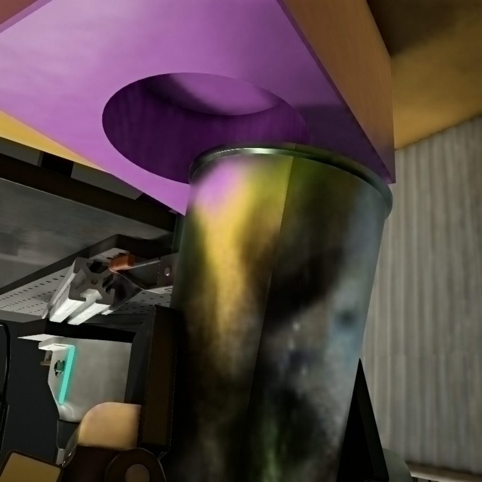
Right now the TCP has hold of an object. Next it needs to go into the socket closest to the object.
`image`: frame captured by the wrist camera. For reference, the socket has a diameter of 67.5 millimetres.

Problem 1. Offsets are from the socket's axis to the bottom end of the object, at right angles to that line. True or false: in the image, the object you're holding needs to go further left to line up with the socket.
True

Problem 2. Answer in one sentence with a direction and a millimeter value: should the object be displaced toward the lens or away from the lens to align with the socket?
It should be displaced 6 mm toward the lens.

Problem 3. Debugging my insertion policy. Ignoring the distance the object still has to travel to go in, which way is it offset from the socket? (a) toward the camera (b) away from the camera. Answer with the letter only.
b

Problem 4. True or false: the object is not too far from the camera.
False

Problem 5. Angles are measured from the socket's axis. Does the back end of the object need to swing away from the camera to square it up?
No

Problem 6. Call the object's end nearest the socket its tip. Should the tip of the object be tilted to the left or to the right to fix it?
The tip should be tilted to the left.

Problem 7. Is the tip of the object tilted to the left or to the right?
The tip is tilted to the right.
